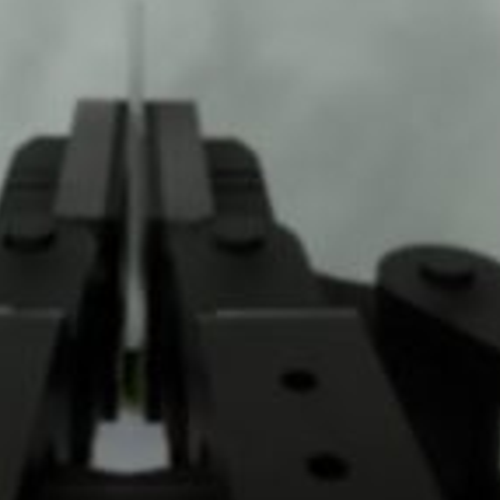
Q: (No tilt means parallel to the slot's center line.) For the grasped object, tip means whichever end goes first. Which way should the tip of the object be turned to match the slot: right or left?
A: Left

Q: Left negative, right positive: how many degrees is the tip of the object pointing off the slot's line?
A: 14°

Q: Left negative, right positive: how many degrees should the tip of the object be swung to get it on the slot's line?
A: -14°

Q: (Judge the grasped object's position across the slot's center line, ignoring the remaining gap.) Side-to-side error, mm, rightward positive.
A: -1 mm

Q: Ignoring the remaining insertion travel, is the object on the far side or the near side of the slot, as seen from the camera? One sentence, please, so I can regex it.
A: It is on the near side.

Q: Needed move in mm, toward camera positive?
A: -3 mm

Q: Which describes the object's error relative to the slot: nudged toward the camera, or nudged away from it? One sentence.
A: It's nudged toward the camera.

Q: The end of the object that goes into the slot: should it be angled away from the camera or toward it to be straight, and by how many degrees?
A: Toward the camera, 4°

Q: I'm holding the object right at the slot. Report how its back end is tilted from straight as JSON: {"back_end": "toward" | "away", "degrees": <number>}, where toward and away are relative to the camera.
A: {"back_end": "toward", "degrees": 4}

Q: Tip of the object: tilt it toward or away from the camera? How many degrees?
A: Toward, 4°
